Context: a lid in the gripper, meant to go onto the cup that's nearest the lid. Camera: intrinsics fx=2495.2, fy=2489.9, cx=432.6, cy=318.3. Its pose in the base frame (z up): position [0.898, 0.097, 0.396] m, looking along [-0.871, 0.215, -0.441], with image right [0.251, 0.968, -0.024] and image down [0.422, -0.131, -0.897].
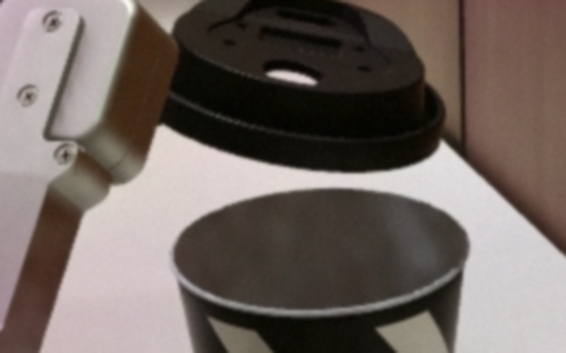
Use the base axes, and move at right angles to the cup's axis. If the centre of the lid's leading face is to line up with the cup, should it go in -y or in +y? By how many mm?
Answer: +y, 5 mm
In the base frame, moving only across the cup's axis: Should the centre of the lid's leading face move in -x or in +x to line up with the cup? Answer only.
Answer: +x
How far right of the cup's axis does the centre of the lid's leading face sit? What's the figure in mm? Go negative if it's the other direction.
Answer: -7
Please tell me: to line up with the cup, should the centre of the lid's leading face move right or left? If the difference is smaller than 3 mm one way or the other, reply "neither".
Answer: Right
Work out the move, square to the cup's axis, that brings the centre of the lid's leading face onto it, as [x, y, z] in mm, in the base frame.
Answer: [9.8, 5.3, 0.0]
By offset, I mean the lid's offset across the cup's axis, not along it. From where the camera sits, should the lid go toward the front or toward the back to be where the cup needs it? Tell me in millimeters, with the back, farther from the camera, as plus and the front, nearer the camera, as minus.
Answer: -9 mm
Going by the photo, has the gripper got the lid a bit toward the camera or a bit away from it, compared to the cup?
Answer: A bit away from the camera, 9 mm.
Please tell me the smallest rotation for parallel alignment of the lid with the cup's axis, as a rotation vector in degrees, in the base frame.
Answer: [13, -1, 0]
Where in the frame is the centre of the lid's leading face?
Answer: [288, 110]
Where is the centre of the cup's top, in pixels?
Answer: [319, 246]
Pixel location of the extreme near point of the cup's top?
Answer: [323, 312]
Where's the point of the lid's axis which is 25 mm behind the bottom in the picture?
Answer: [303, 29]
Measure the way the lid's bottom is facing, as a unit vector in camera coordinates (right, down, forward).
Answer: [-0.19, 0.89, 0.41]
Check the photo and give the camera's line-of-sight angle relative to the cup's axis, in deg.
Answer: 66°
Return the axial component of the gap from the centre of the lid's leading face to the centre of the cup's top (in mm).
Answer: 39 mm
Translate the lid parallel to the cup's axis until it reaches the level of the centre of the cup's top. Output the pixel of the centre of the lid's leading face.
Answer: [295, 235]
